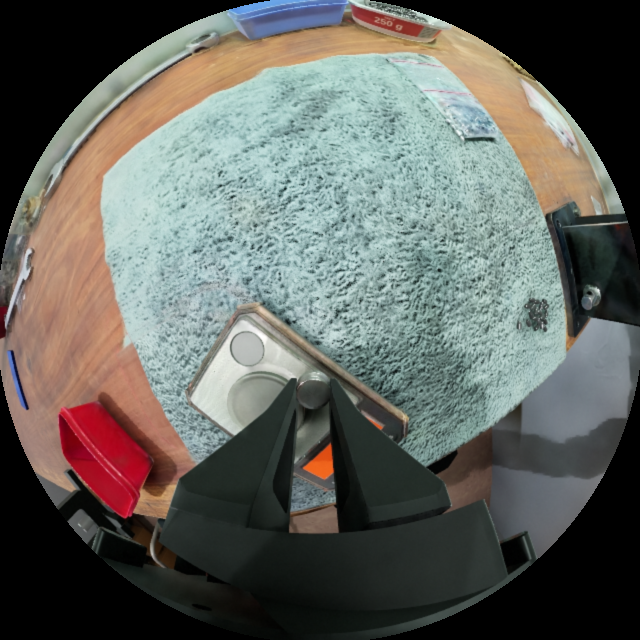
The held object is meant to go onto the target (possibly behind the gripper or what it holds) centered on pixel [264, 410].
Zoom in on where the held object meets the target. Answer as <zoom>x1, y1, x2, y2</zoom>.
<zoom>180, 240, 440, 500</zoom>
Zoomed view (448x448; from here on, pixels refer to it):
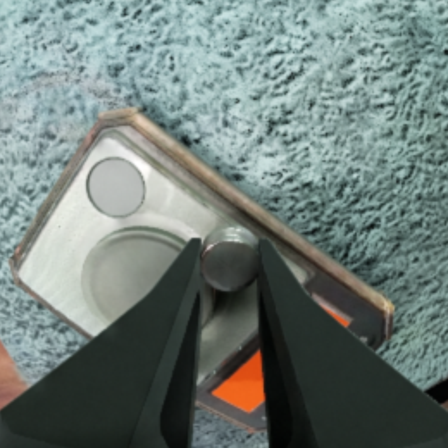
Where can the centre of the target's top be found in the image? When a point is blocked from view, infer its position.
(145, 293)
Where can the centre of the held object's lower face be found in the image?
(230, 249)
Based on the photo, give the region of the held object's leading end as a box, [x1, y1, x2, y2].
[202, 223, 258, 273]
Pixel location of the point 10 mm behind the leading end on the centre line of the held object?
(229, 265)
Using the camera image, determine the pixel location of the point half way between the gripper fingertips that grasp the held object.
(230, 253)
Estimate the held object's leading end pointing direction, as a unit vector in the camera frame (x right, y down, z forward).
[-0.01, -0.17, 0.99]
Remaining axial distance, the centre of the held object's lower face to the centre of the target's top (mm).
4 mm
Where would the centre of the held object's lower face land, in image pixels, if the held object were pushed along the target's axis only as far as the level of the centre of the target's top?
(230, 244)
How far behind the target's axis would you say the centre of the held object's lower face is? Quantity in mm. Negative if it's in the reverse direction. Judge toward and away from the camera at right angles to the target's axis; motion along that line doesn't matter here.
-26
